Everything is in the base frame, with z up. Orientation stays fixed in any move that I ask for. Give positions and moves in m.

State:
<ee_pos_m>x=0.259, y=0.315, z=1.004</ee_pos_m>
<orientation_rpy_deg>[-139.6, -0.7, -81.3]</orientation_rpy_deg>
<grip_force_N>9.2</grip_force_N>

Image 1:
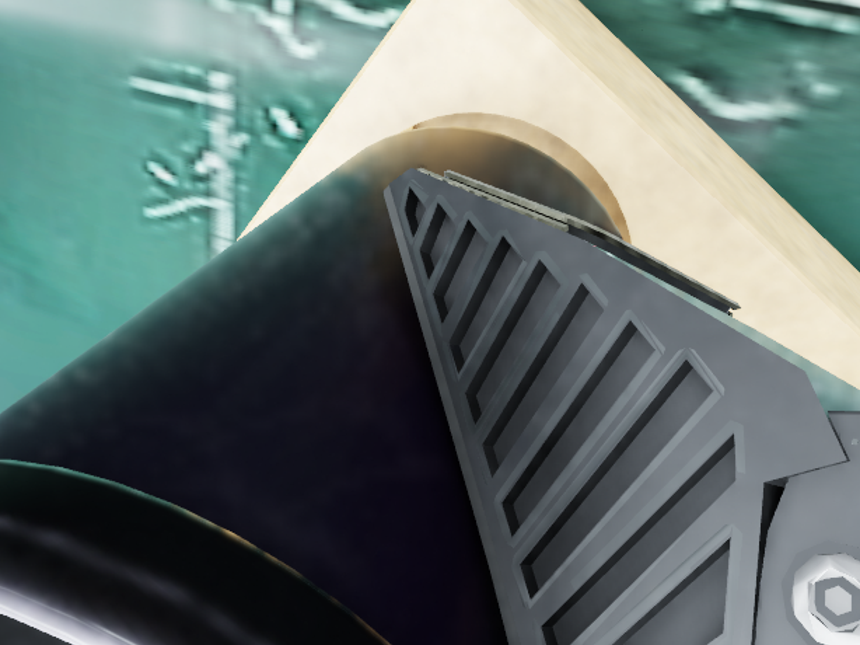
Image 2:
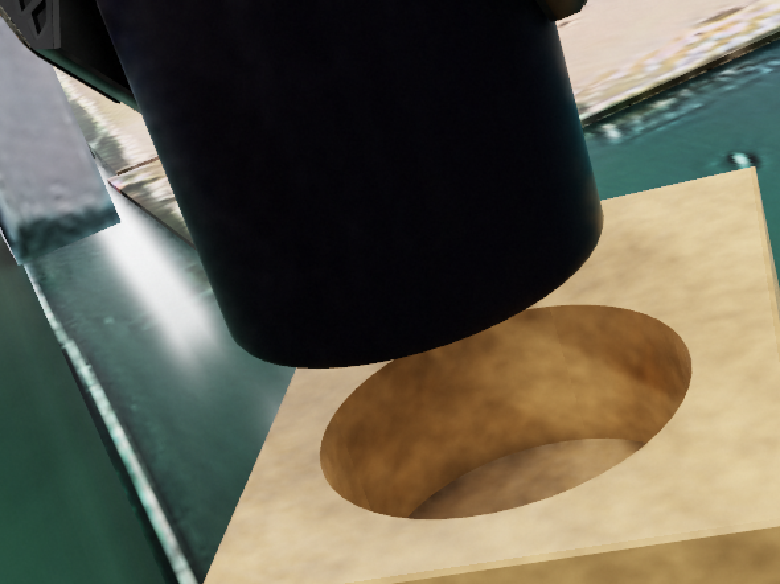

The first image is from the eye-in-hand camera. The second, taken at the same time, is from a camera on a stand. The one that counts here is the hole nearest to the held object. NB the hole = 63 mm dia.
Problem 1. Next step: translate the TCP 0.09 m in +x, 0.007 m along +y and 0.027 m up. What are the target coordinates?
x=0.349, y=0.322, z=1.031

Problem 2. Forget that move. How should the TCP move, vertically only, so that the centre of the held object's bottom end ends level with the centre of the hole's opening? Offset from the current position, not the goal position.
x=0.000, y=0.000, z=-0.027
